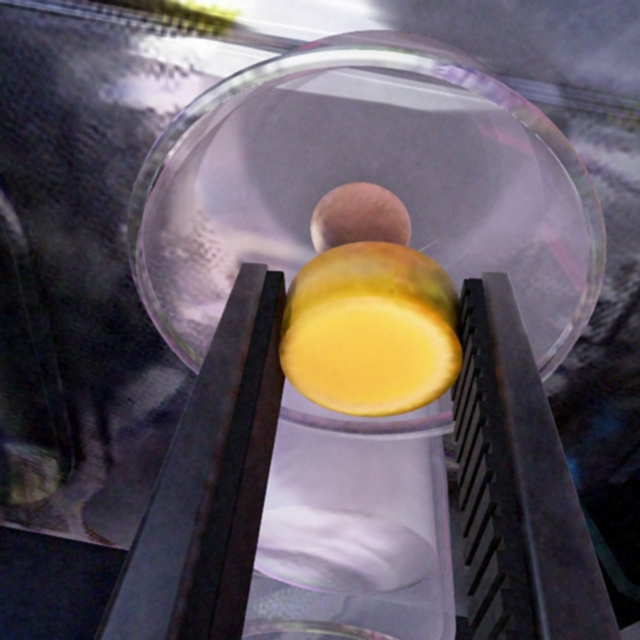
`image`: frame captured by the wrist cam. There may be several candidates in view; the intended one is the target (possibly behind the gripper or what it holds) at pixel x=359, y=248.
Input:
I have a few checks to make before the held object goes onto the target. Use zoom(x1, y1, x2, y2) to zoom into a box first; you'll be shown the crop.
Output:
zoom(150, 100, 520, 470)
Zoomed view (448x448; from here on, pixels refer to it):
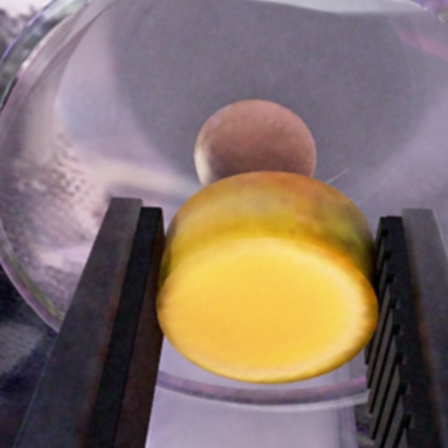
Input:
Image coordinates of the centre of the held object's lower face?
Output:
x=268, y=250
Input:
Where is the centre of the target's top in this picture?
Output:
x=253, y=180
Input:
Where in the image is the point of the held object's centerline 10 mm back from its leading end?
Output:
x=264, y=297
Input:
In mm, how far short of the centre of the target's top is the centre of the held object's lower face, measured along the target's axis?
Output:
29 mm
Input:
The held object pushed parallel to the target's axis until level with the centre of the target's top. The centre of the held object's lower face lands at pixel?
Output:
x=275, y=148
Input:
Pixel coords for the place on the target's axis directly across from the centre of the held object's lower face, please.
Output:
x=242, y=283
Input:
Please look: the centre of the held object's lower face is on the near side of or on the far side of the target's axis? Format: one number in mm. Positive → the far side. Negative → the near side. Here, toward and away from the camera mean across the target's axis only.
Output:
-8
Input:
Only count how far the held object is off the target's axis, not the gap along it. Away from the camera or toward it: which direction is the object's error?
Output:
Toward the camera.
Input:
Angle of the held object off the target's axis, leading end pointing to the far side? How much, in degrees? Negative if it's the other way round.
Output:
-2
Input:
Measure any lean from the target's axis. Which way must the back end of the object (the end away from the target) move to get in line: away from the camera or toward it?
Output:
Toward it
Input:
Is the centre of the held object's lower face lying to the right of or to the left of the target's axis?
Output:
right
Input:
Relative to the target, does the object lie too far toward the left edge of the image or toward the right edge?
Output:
It lies too far toward the right edge.
